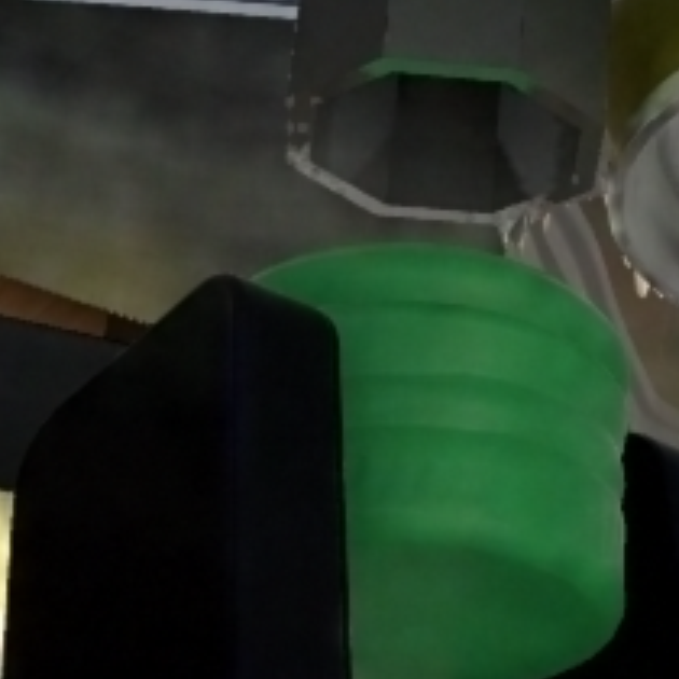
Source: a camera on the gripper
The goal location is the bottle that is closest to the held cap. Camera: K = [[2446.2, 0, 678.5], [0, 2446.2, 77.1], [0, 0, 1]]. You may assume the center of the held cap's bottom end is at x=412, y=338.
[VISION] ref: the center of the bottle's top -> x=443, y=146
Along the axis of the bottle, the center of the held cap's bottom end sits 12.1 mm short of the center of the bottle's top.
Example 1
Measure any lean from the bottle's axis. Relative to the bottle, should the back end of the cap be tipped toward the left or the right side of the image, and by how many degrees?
Toward the left side, 2 degrees
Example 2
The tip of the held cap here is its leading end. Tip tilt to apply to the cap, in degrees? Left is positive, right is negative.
-2°
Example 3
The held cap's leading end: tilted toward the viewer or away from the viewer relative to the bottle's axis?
away
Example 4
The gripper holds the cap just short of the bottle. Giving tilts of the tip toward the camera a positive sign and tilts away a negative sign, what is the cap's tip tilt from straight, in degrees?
-3°
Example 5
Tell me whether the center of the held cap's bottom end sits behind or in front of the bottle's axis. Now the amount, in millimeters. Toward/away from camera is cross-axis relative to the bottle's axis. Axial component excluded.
behind, 2.3 mm
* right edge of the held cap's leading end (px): x=624, y=349
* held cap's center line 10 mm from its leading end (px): x=403, y=493
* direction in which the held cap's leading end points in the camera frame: [-0.01, -0.83, 0.56]
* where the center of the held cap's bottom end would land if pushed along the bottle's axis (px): x=428, y=163
